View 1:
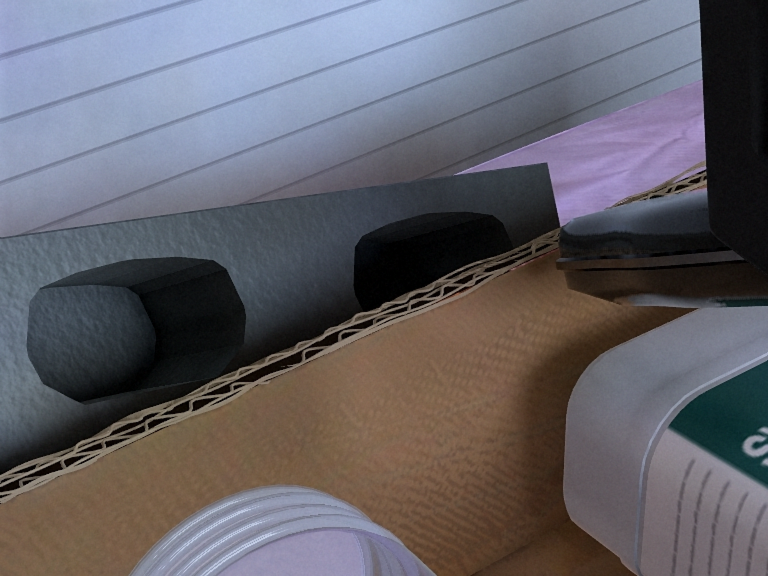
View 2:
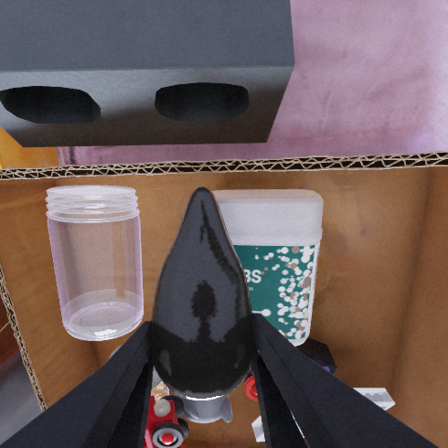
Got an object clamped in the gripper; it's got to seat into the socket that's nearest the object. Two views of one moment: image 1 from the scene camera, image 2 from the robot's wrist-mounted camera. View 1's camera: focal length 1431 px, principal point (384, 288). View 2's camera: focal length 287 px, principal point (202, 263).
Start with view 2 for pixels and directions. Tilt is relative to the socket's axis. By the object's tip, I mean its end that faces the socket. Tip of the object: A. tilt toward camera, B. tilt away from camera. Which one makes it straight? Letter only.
B
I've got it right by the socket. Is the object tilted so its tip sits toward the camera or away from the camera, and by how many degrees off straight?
Tip toward the camera, 4°
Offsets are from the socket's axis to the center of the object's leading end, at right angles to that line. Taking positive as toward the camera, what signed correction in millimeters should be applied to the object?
+4 mm
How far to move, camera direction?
4 mm toward the camera.
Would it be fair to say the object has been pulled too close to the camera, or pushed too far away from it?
pushed
